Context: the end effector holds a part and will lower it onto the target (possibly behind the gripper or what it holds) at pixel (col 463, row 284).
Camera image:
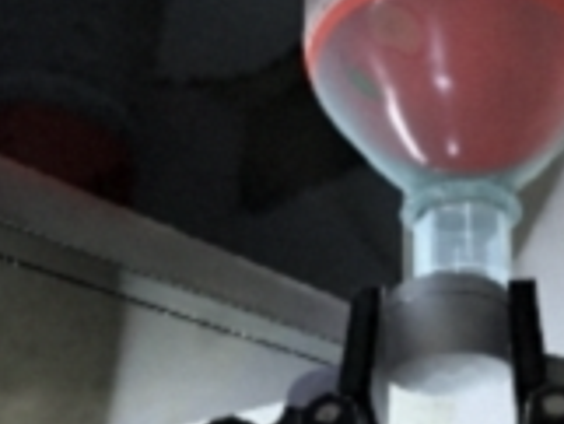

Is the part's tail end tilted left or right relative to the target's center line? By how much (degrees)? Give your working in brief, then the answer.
Leading end at x=448, y=301
20 mm back along its center line: x=451, y=376
If it were straight, that would be at x=449, y=378
The difference has a component of 1.5 px right
At about 4.2 px/mm, that's 1.5 / 4.2 = 0.4 mm
Its tail end leans asin(0.4 / 20) = 1° that way, so its leading end points left
Answer: 1 degree right

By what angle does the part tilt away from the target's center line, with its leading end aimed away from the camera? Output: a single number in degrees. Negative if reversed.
4

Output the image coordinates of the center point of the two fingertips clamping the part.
x=447, y=311

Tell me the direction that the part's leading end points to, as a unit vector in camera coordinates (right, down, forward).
[-0.02, -0.88, 0.48]

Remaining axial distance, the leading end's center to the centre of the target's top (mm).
5.8 mm
